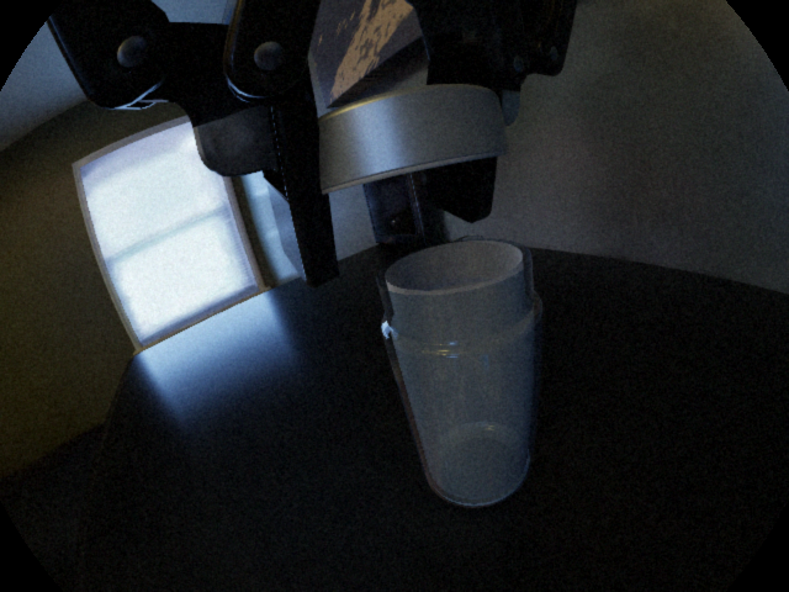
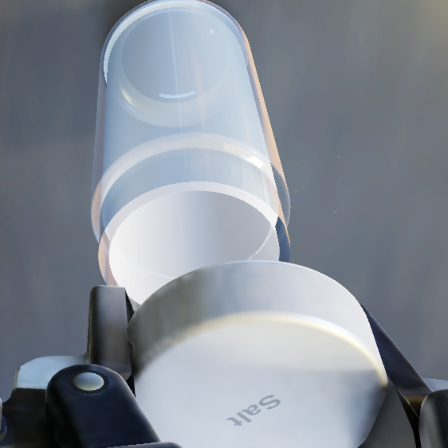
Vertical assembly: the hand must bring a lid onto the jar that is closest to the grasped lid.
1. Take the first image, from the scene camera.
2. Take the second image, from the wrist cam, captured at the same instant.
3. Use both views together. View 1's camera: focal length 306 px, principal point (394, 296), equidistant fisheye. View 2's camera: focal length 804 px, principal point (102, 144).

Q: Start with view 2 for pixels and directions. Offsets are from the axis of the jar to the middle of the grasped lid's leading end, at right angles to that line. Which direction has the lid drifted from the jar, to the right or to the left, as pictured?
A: It has drifted to the right.
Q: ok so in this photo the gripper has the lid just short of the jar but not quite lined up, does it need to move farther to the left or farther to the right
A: farther to the left
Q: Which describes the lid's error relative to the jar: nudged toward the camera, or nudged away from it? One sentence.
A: It's nudged away from the camera.
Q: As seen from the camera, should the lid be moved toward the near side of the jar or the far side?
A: near
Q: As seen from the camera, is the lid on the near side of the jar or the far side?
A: far
